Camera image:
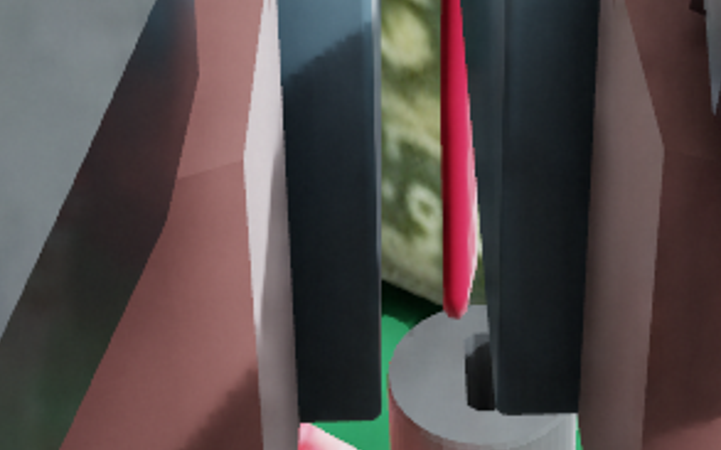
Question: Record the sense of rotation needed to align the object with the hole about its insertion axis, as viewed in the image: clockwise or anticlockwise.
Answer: anticlockwise
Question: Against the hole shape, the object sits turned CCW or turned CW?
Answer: CW
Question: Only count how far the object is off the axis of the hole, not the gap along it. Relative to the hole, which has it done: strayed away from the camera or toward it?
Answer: away
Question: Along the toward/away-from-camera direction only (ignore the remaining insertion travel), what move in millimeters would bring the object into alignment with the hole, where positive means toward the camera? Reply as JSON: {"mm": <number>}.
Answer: {"mm": 5}
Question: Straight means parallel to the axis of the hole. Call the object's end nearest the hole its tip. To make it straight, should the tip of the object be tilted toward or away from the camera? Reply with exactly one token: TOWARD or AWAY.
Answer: AWAY
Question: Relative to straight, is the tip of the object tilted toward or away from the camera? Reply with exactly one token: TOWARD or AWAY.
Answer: TOWARD
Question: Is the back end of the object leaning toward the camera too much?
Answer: No
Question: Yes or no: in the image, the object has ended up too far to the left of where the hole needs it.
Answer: Yes
